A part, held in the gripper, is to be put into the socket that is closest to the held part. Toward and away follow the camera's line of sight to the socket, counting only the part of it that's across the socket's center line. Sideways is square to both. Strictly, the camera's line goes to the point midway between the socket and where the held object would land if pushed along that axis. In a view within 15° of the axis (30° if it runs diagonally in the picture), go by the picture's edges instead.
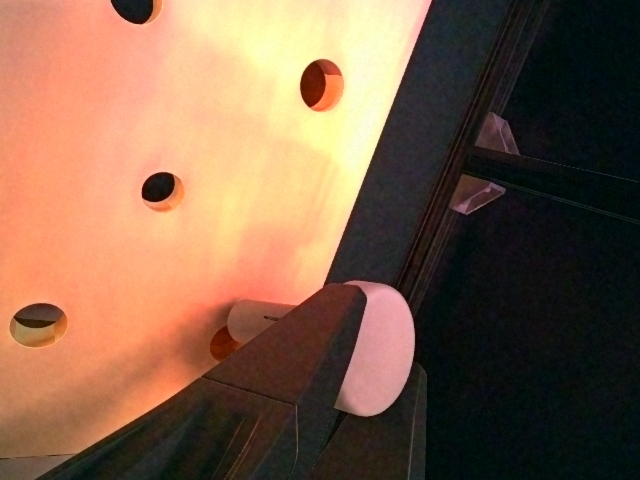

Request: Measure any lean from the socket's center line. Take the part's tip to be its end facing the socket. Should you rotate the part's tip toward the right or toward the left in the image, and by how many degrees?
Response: Toward the right, 23°

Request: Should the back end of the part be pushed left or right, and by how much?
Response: Left, 23°

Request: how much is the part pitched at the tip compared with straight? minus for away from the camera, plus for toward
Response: -5°

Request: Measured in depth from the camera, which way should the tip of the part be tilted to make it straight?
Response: Toward the camera

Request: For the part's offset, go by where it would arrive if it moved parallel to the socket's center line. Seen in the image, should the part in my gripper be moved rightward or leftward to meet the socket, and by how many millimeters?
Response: Leftward, 8 mm

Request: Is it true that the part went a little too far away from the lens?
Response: No
